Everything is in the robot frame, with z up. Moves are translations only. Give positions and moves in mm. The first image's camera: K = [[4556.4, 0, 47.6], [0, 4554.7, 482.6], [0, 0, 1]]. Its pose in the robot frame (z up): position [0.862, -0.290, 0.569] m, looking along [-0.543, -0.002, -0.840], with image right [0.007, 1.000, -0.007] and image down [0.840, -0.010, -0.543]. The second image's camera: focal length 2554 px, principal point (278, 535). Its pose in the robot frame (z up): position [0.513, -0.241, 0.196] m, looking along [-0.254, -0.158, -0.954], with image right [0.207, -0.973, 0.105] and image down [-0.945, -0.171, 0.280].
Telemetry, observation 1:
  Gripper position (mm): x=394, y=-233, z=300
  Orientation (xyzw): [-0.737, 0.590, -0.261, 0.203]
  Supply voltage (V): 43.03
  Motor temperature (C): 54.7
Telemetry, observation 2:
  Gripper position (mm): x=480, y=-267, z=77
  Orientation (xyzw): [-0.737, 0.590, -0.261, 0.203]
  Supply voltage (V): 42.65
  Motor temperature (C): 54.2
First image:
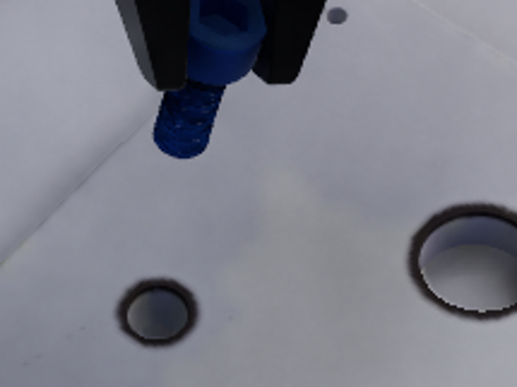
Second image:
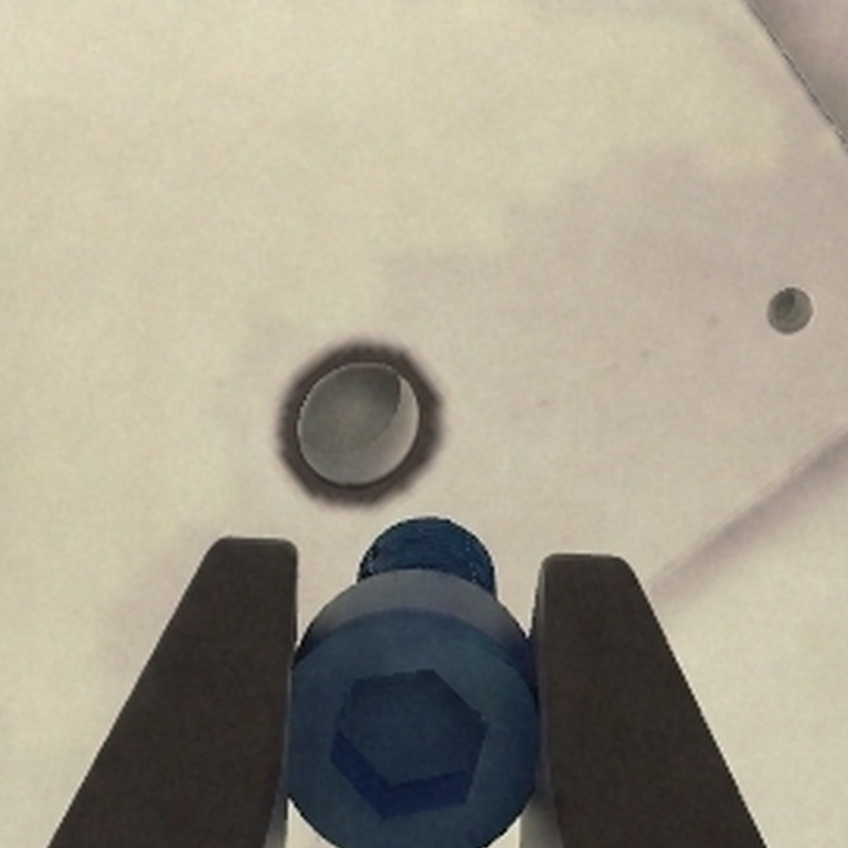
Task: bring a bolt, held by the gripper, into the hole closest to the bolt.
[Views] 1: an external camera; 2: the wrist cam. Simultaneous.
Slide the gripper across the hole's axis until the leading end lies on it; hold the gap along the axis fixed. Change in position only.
x=-1, y=-2, z=0

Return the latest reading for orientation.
[-0.737, 0.590, -0.261, 0.203]
